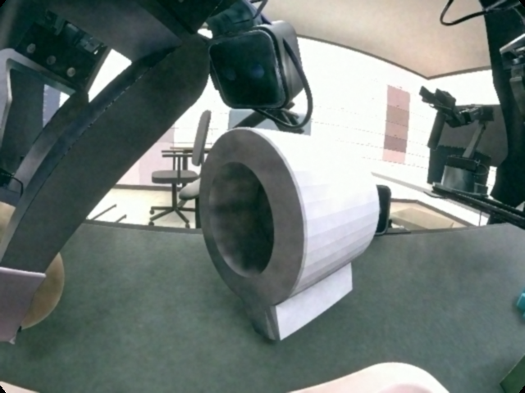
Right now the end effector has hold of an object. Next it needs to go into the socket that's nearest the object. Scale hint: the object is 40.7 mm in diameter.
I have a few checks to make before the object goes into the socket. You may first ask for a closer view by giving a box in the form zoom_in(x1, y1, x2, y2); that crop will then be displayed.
zoom_in(20, 70, 330, 380)
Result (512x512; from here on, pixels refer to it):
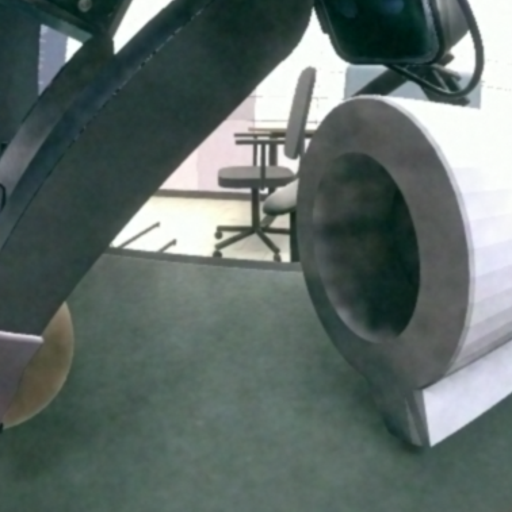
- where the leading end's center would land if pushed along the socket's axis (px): (344,286)
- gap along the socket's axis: 63.2 mm
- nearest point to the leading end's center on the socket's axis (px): (54,296)
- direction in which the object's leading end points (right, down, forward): [0.73, 0.12, 0.67]
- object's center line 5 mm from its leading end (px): (50,336)
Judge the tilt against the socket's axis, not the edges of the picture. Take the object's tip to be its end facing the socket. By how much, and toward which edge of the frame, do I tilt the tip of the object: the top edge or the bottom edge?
11° toward the top edge
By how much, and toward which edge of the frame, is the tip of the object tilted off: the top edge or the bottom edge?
11° toward the bottom edge
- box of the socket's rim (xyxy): [312, 152, 419, 342]
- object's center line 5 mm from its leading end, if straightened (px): (51,340)
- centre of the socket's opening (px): (354,249)
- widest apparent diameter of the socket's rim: 193 px
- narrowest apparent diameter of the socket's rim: 102 px
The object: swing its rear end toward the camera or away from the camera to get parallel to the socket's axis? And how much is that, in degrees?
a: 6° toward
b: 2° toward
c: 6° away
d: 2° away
c
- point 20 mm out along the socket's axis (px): (270,264)
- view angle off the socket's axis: 59°
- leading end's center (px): (72,338)
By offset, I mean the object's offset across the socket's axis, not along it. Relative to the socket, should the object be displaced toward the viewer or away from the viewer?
Toward the viewer
